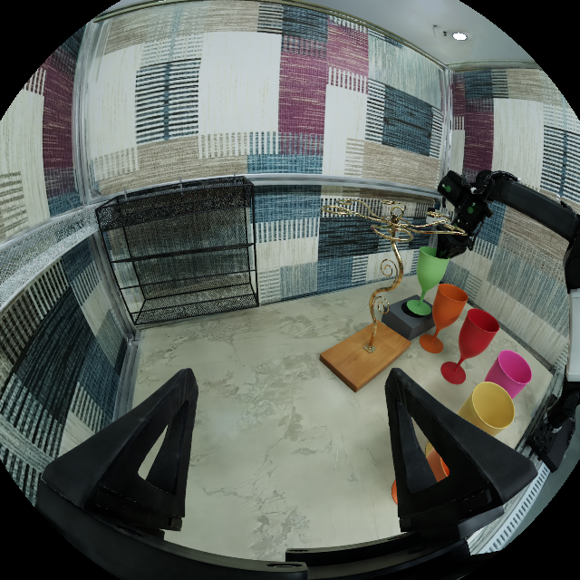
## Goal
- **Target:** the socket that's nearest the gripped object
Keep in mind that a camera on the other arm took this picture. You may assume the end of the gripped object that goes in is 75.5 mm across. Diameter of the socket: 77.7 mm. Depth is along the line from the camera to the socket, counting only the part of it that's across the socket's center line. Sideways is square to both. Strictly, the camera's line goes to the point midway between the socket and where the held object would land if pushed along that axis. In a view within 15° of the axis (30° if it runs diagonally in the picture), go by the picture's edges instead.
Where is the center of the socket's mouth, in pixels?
(413, 309)
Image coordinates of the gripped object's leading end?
(418, 307)
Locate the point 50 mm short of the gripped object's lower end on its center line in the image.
(423, 292)
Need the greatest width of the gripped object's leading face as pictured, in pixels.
26 px
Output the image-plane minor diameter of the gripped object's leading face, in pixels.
13 px
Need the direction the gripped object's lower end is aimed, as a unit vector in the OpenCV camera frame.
[-0.01, 0.86, 0.50]
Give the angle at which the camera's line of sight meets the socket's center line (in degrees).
59°
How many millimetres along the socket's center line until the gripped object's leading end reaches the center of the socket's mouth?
Can't tell exactly from this far: probably 0 to 51 mm. A closer look would help.
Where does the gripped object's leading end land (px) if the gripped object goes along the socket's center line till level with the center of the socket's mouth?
(417, 311)
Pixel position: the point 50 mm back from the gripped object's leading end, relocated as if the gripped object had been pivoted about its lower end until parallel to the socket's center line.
(423, 292)
